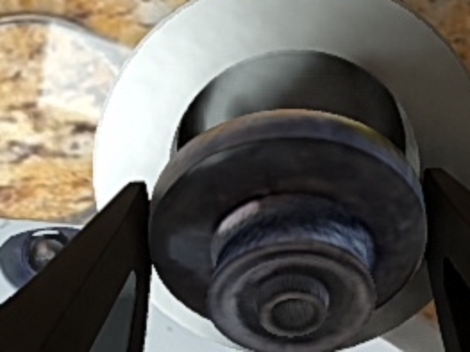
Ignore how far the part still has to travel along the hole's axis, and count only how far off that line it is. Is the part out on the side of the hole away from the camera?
Yes
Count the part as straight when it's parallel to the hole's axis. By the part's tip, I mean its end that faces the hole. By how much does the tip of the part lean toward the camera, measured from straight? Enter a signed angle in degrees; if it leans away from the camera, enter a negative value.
21°
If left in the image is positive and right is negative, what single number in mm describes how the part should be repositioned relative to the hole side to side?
-2 mm
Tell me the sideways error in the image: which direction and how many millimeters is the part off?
Left, 2 mm
